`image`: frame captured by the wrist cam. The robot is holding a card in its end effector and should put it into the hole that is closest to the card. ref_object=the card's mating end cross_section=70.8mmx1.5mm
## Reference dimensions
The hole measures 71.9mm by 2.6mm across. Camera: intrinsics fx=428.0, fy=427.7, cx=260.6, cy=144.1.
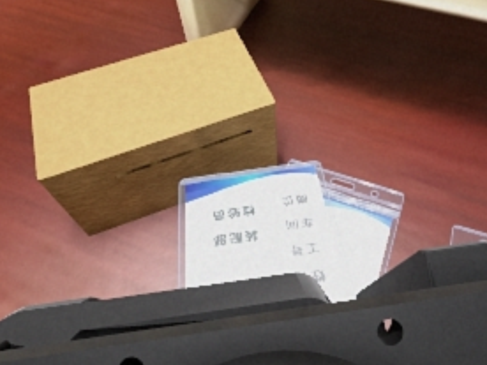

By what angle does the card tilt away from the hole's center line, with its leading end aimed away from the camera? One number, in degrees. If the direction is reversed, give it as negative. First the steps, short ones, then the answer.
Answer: If it were straight, the card would be seen about 58° from end-on
It's seen about 52° from end-on
Its rear end leans 58 - 52 = 6° towards the camera, so its leading end points away from the camera
Final answer: 6

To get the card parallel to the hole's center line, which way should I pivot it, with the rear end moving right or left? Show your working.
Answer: Leading end at (249, 169)
50 mm back along its center line: (261, 262)
If it were straight, that would be at (289, 259)
The difference has a component of 27.6 px left
At about 2.35 px/mm, that's 27.6 / 2.35 = 11.7 mm
Its rear end leans asin(11.7 / 50) = 14° that way, so its leading end points right
Final answer: right

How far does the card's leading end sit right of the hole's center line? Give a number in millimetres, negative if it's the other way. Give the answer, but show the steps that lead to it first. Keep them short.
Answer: Leading end at (249, 169), hole at (185, 153)
Gap along the axis ≈ 20.5 mm
Pushed straight in, it lands at (236, 139)
Its miss has a component of 52.0 px right
Scale that way ≈ 1.95 px/mm
Offset = 52.0 / 1.95 = 26.7 mm
Final answer: 26.7

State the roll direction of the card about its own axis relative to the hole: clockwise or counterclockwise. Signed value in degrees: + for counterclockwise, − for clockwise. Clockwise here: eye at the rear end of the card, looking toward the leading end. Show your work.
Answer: Across its leading end, its midline runs from (181, 179) to (317, 160)
Matched to the hole, that would run from (181, 179) to (317, 160)
So it's rolled about 0°
Final answer: 0

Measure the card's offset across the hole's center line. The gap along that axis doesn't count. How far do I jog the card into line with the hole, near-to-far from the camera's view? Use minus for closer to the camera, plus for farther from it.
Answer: -4.9 mm

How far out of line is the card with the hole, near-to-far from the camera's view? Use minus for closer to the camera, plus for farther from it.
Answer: +4.9 mm
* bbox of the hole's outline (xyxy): [116, 130, 251, 177]
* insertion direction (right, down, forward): [-0.36, -0.75, 0.56]
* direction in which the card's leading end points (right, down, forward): [-0.12, -0.75, 0.66]
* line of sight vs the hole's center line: 53°
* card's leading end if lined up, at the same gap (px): (196, 185)
